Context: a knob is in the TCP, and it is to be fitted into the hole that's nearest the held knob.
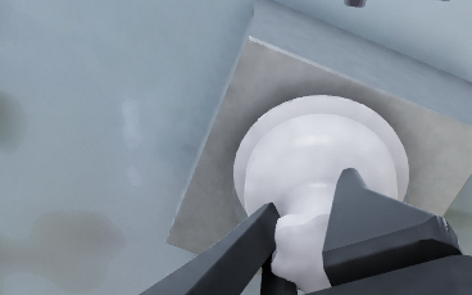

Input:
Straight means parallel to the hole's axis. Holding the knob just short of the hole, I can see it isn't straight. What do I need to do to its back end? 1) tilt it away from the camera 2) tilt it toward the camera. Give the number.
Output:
1

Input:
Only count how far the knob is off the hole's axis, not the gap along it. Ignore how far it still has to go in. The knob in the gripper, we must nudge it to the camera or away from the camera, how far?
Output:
Away from the camera, 13.1 mm.

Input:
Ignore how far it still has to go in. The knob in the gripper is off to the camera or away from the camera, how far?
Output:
To the camera, 13.1 mm.
